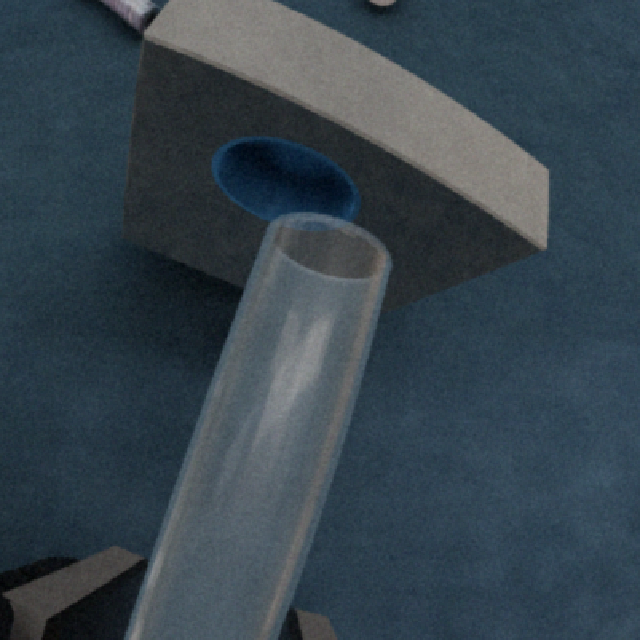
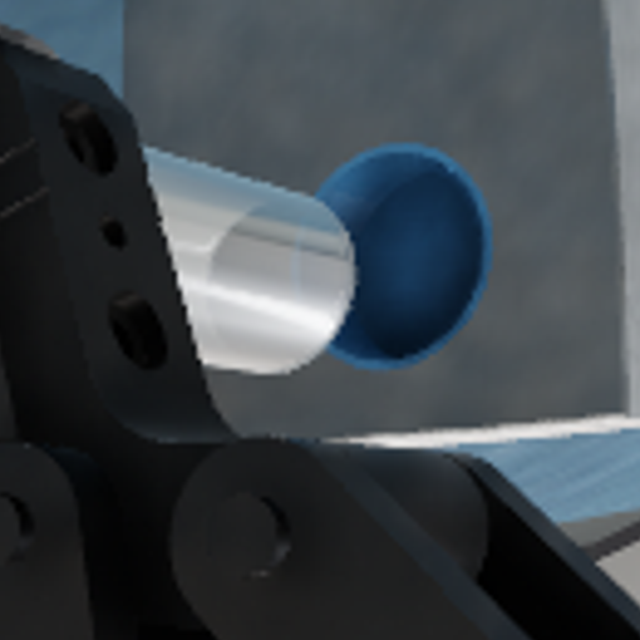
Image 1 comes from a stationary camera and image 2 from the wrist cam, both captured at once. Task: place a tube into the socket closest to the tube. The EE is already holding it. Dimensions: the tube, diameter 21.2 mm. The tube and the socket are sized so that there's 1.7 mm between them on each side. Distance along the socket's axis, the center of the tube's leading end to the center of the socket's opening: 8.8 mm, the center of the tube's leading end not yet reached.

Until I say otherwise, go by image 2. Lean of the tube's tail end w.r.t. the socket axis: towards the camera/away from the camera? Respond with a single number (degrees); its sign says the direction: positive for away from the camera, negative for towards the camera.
0
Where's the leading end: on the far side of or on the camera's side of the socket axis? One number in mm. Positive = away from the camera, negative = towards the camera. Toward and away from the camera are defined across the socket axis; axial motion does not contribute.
+8.3
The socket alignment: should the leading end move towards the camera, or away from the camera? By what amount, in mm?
8.3 mm towards
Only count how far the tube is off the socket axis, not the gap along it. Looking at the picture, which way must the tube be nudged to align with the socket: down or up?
Up
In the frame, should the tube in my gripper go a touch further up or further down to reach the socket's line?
up
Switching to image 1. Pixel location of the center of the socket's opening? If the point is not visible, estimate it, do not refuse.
[284, 188]
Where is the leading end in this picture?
[328, 248]
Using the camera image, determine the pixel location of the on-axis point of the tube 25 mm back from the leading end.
[282, 395]
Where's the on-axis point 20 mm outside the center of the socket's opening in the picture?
[246, 291]
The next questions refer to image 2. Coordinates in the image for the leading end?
[277, 283]
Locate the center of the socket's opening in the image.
[389, 256]
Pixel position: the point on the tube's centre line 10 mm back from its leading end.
[228, 272]
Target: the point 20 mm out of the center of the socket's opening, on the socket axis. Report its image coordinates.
[297, 232]
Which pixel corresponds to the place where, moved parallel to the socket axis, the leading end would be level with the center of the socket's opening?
[317, 291]
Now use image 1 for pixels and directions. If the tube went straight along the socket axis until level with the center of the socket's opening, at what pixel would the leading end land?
[341, 205]
